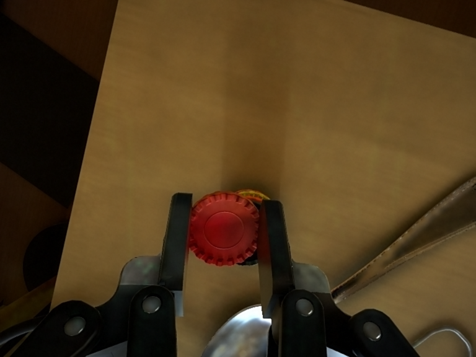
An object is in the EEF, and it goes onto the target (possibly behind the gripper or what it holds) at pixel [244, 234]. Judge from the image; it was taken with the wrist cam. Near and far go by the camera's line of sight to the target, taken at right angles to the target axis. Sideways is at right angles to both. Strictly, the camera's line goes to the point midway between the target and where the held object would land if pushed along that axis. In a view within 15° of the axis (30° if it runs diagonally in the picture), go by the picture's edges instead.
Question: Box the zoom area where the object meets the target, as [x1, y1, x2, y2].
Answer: [160, 130, 320, 290]
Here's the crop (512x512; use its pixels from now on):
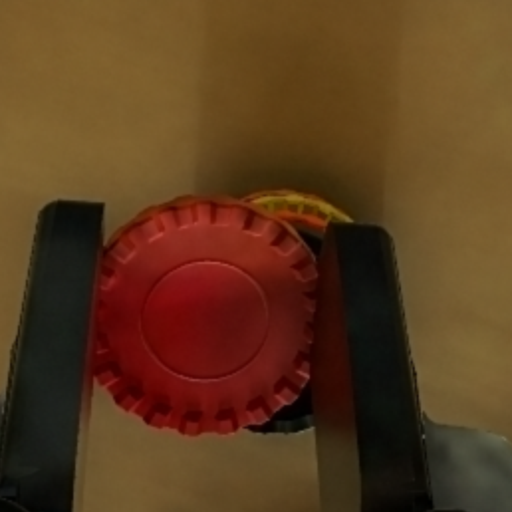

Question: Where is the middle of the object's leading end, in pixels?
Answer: (205, 309)

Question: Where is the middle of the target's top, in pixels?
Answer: (271, 333)

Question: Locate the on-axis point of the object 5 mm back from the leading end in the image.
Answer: (206, 324)

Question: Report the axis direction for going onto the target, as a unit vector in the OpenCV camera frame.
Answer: [0.12, -0.16, 0.98]

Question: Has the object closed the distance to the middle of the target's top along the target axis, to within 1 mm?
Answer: no

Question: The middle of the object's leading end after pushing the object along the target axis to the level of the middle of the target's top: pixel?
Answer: (221, 278)

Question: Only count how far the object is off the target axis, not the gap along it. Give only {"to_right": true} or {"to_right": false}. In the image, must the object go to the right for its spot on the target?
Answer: {"to_right": true}

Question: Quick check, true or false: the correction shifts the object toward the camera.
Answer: False

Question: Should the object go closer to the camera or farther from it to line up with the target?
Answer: Farther
